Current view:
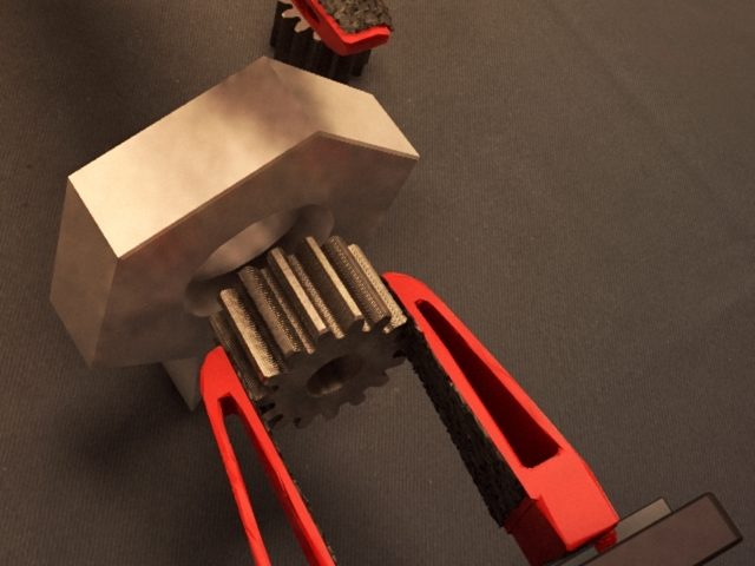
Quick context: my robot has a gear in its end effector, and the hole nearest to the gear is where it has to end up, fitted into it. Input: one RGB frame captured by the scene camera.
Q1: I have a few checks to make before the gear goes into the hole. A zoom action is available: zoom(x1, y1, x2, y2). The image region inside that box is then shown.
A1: zoom(60, 130, 400, 470)
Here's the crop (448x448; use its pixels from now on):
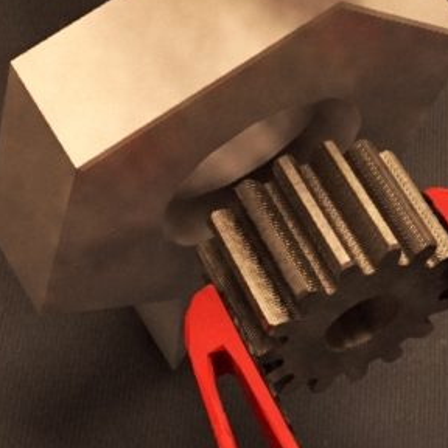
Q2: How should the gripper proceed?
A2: Swing the gear's rear end 3° right and 13° away from the camera, pivoting on its leading end. Shift the gear 1.2 mm left and 3.4 mm away from the camera. Then slide it straight in.
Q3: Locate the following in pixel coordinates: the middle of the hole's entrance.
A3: [264, 174]
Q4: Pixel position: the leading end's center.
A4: [300, 218]
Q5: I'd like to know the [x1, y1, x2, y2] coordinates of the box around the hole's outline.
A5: [161, 98, 361, 244]
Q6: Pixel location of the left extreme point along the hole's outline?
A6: [166, 239]
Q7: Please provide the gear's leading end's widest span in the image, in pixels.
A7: 226
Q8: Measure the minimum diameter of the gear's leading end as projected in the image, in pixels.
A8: 121
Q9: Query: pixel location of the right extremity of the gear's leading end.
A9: [397, 159]
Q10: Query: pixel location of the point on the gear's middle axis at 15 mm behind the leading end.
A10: [337, 278]
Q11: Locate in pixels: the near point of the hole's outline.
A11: [236, 134]
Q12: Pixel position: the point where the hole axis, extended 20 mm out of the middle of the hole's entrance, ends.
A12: [319, 257]
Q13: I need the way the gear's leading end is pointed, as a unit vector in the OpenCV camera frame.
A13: [-0.48, -0.72, 0.50]
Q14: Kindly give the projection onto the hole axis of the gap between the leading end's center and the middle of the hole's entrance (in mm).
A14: 12.7
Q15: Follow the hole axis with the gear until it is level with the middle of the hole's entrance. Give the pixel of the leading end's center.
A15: [265, 165]
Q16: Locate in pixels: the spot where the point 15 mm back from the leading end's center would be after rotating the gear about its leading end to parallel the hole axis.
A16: [344, 282]
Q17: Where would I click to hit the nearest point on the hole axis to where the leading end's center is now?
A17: [299, 226]
